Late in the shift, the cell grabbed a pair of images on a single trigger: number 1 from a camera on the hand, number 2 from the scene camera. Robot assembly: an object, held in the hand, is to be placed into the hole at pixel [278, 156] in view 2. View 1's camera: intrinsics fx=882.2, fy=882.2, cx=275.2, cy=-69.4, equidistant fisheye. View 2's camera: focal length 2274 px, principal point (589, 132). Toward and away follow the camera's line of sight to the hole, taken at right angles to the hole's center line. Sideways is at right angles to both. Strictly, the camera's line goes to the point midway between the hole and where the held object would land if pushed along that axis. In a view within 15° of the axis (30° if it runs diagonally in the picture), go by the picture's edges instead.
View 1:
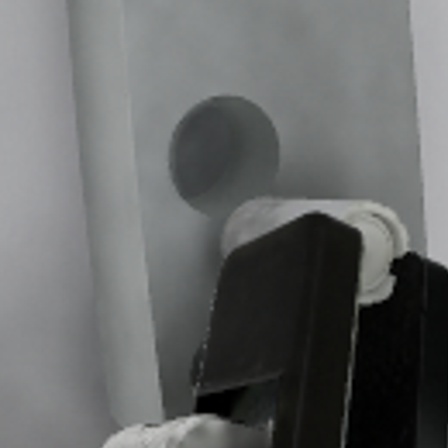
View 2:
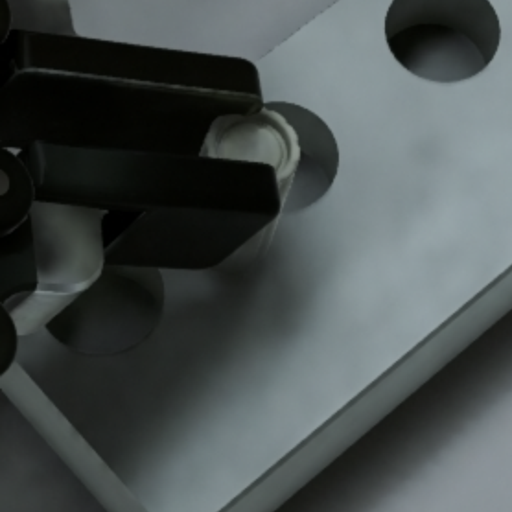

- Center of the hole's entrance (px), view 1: (225, 156)
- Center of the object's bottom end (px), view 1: (262, 243)
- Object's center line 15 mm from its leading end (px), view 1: (315, 249)
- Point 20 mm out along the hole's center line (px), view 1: (293, 172)
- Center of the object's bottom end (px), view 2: (224, 229)
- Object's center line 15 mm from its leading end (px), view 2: (239, 186)
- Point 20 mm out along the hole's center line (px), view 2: (284, 103)
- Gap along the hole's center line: 1 mm
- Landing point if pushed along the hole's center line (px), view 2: (224, 232)
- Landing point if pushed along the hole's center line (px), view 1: (258, 242)

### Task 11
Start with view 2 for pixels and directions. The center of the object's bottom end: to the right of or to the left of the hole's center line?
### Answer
Left

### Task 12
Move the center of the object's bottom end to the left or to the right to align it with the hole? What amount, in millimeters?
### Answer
7 mm right

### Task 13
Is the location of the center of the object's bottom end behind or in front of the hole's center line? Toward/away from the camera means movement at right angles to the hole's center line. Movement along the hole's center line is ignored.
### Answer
In front

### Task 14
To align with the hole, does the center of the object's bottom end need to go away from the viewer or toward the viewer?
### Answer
Away

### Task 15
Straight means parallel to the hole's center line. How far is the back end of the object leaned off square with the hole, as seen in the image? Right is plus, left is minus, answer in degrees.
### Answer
6°

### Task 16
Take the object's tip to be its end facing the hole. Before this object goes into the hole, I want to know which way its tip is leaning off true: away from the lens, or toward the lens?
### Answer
Toward the lens
